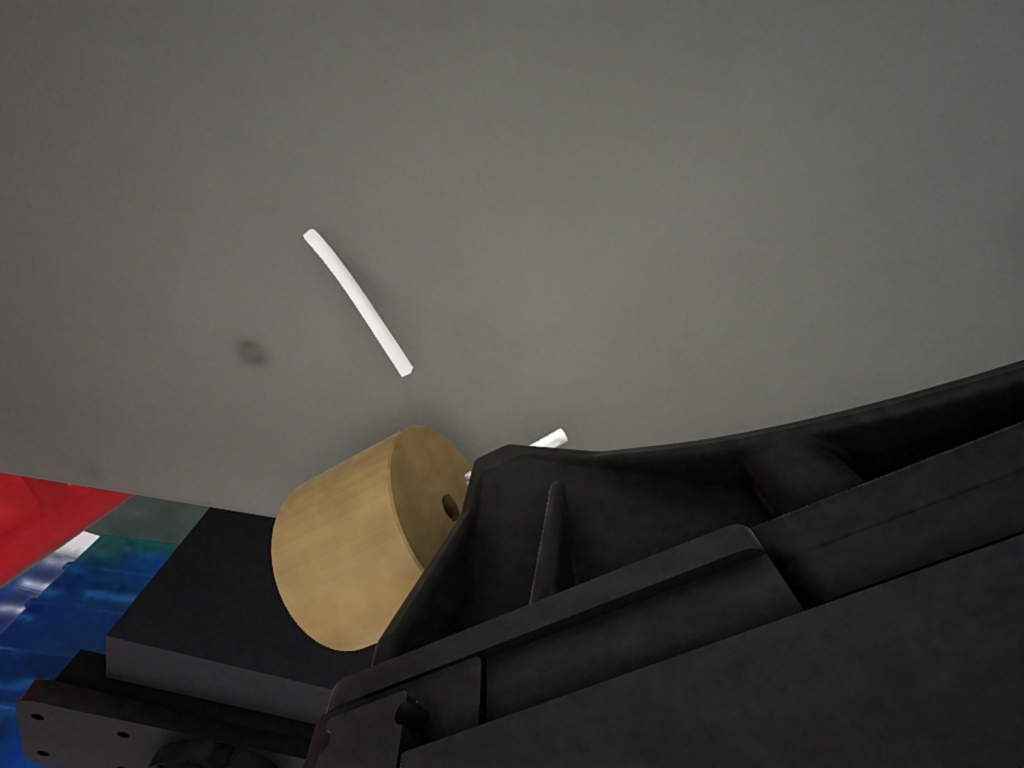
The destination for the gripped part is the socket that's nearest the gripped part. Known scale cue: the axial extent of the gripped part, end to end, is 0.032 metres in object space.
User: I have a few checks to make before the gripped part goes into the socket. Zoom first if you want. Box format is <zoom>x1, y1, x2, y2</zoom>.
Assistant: <zoom>380, 430, 500, 550</zoom>
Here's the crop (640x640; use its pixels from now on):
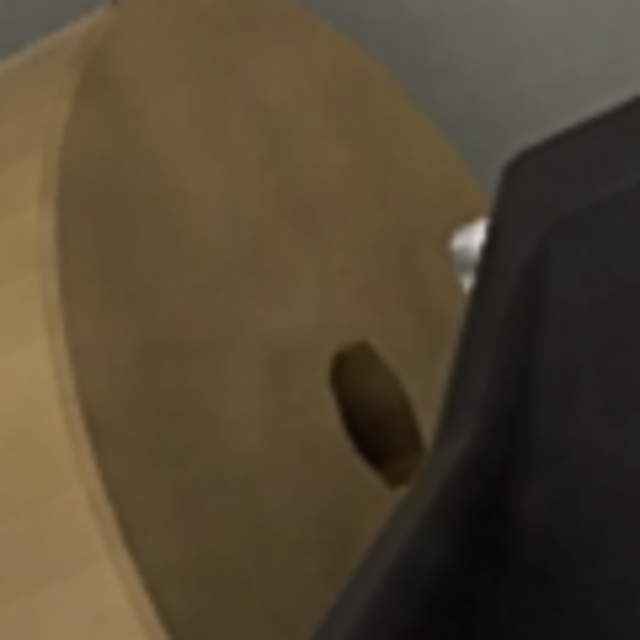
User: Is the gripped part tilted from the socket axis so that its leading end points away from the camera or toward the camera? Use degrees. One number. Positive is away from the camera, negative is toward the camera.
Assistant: -3
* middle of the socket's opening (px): (378, 413)
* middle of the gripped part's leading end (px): (466, 266)
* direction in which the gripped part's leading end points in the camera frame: [-0.87, 0.44, 0.23]
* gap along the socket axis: 7.5 mm
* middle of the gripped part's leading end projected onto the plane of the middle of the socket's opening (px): (354, 320)
